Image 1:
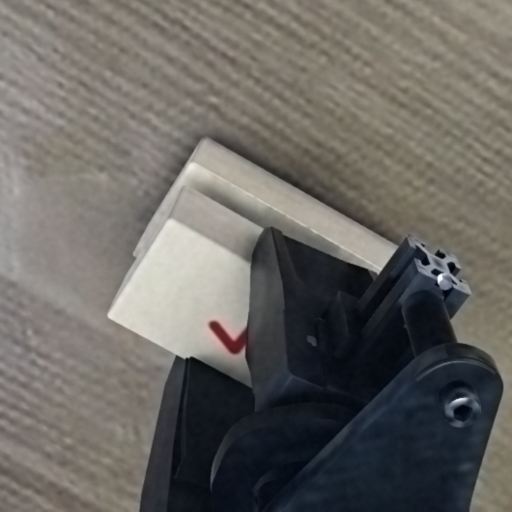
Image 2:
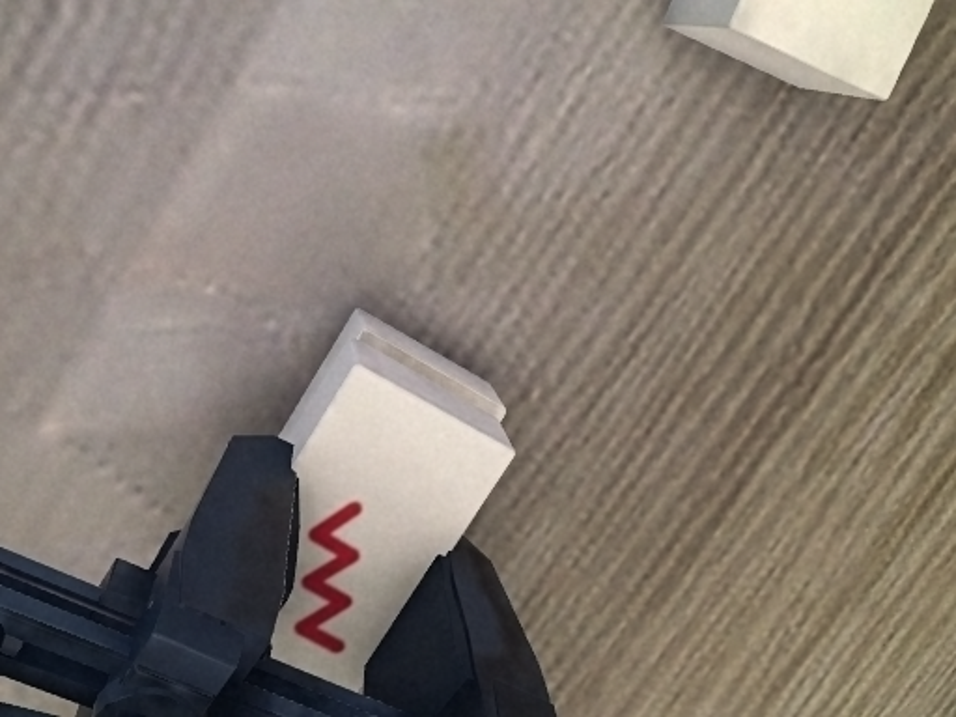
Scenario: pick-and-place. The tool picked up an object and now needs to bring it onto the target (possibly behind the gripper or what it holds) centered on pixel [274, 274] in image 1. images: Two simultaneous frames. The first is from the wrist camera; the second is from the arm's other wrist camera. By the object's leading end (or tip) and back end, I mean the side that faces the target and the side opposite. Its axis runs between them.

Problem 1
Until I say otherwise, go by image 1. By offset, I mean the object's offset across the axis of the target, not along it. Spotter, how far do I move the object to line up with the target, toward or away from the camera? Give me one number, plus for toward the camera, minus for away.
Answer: +2.9 mm
